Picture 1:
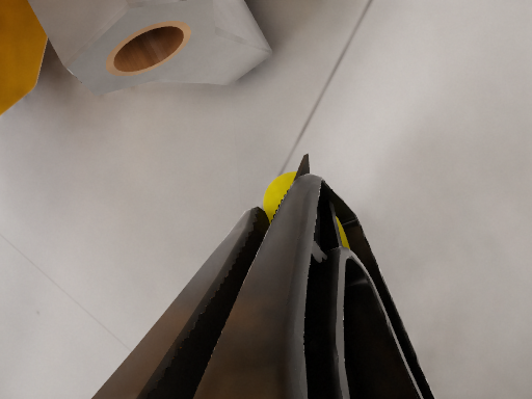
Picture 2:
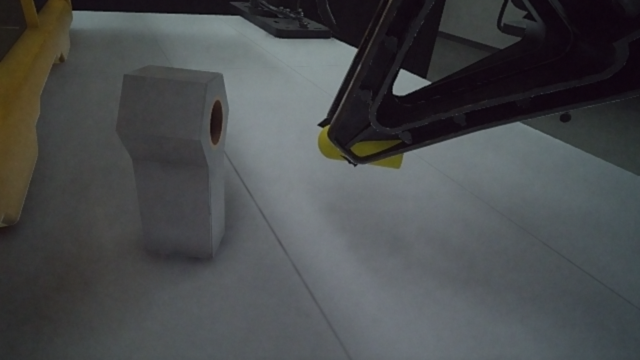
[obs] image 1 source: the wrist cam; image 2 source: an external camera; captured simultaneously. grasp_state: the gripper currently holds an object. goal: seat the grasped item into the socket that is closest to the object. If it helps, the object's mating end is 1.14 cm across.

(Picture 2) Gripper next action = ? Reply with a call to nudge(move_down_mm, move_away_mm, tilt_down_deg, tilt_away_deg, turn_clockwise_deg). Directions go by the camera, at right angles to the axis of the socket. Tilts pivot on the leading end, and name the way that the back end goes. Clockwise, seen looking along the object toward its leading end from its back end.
nudge(-1.9, -9.1, 1, 6, 0)
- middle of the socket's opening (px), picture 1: (149, 50)
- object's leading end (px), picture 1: (282, 174)
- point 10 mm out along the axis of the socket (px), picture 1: (179, 104)
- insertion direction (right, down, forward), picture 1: [-0.48, -0.88, 0.01]
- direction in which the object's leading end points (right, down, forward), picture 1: [-0.39, -0.92, 0.03]
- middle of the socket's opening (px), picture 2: (216, 122)
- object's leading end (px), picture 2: (317, 140)
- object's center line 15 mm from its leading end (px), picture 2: (368, 144)
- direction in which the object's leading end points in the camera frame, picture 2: [-0.99, -0.09, 0.08]
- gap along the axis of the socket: 27.8 mm
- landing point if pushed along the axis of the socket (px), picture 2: (224, 130)
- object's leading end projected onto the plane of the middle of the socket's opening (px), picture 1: (200, 25)
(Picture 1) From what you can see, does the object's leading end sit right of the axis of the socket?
yes
